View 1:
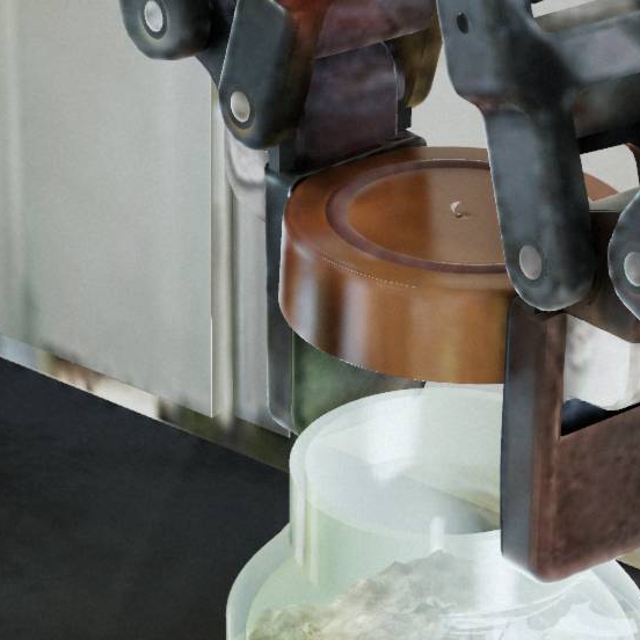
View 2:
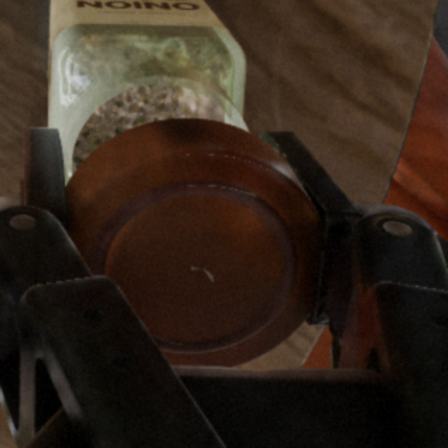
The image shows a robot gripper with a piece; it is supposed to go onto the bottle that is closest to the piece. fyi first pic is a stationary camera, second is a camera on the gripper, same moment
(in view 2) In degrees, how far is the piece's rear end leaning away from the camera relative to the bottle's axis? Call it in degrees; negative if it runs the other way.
+4
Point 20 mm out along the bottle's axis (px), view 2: [171, 211]
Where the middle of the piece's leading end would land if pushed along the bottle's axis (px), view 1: [456, 449]
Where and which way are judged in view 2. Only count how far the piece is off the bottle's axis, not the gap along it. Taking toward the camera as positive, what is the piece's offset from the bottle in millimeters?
-4 mm
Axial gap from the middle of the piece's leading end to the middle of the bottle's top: 2.1 cm
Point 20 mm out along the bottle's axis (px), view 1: [446, 322]
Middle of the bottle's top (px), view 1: [443, 463]
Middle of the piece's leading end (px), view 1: [459, 305]
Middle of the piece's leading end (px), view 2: [179, 230]
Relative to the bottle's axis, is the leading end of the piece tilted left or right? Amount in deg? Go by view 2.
0°
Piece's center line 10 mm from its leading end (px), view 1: [463, 231]
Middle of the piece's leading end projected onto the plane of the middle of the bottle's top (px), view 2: [164, 180]
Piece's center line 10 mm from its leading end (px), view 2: [190, 263]
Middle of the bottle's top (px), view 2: [157, 165]
